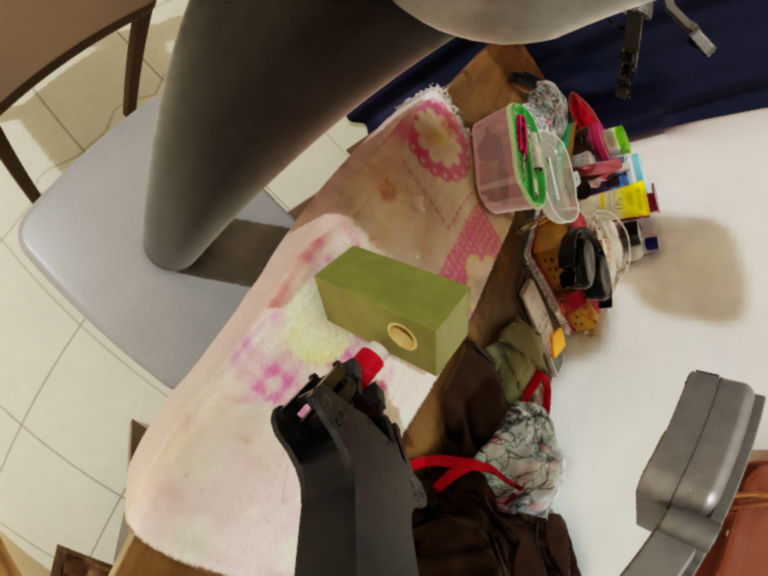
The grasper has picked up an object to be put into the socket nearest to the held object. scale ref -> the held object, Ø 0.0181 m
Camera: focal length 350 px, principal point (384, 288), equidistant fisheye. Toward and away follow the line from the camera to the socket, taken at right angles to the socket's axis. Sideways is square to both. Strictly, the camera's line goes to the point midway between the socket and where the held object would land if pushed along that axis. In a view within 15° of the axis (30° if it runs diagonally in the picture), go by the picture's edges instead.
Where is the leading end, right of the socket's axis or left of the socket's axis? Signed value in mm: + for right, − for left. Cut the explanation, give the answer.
-5.2
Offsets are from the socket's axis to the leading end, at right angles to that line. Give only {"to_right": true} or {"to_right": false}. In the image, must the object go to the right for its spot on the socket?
{"to_right": true}
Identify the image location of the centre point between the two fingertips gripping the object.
(357, 376)
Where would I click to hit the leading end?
(380, 348)
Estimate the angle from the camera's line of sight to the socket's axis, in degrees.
60°
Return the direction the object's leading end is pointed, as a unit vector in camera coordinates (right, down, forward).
[0.61, -0.64, 0.47]
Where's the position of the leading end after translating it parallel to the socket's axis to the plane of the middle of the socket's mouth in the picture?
(389, 338)
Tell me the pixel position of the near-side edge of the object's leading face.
(382, 345)
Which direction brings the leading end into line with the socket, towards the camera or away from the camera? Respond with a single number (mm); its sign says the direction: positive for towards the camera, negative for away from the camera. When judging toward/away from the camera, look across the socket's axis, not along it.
11.8
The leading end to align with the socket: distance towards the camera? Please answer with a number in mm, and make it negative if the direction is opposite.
11.8
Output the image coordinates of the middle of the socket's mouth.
(402, 336)
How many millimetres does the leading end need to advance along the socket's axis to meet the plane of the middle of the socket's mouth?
10.5 mm
